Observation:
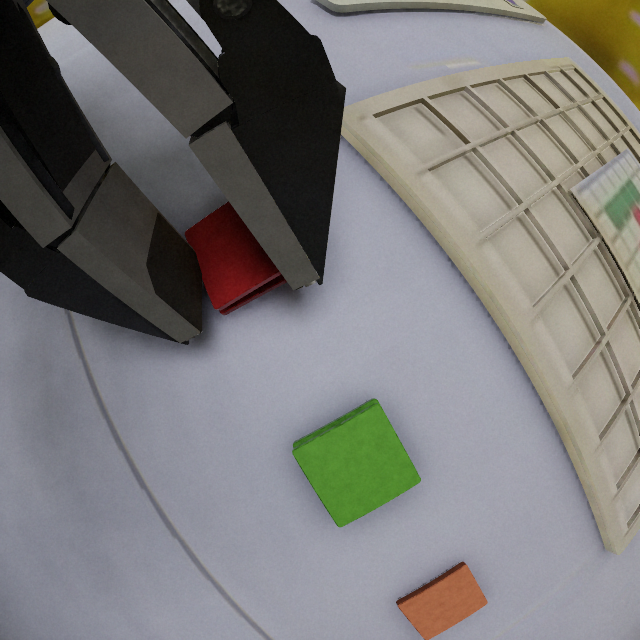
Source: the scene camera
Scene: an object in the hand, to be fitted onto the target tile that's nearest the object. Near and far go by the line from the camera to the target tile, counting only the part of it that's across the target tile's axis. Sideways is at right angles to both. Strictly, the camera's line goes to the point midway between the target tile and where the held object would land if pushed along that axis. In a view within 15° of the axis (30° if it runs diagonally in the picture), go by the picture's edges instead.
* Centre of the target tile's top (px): [241, 255]
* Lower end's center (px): [240, 246]
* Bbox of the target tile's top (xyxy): [187, 202, 303, 315]
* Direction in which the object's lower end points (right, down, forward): [0.19, 0.06, 0.98]
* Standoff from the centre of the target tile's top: 6.3 mm
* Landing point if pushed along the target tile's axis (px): [244, 255]
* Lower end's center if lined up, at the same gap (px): [237, 246]
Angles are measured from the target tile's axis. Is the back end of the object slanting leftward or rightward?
It slants leftward.
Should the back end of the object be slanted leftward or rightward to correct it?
It should be slanted rightward.
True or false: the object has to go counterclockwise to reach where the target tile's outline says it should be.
True.
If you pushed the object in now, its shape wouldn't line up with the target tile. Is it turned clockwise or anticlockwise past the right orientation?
It's turned clockwise past it.
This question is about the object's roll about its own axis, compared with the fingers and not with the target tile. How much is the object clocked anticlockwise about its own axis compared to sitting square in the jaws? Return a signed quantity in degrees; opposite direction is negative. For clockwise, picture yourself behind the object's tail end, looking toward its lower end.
5
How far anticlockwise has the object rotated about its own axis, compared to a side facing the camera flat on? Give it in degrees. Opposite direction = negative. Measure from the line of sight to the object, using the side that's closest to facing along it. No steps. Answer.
-28
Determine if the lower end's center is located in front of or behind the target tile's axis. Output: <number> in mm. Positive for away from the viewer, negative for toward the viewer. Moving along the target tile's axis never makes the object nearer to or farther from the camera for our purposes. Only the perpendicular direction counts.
-0.6
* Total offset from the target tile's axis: 0.8 mm
